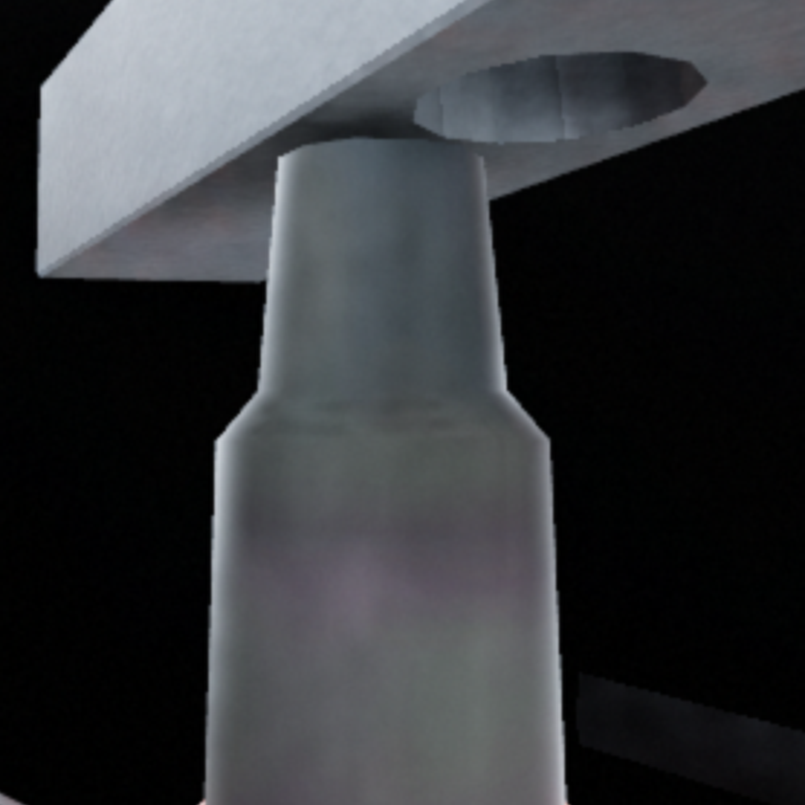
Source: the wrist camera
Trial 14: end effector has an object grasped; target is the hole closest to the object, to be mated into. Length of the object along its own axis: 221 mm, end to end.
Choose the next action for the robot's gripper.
Tilt the object's tail end 3° right, pivoting on its leading end. Move the object 12 mm right and 3 mm towards the camera. Then push it straight in.
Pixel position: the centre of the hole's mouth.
(556, 103)
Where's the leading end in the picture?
(380, 164)
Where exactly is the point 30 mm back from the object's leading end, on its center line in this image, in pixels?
(383, 645)
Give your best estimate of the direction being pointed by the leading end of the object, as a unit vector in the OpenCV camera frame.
[0.00, -0.97, 0.25]
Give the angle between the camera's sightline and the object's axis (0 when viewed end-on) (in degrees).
76°
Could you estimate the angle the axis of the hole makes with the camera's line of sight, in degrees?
73°
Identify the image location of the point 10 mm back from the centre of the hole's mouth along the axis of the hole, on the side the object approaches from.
(573, 256)
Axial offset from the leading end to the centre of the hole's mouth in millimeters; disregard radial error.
2 mm
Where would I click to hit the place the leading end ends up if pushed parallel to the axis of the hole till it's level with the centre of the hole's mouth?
(378, 130)
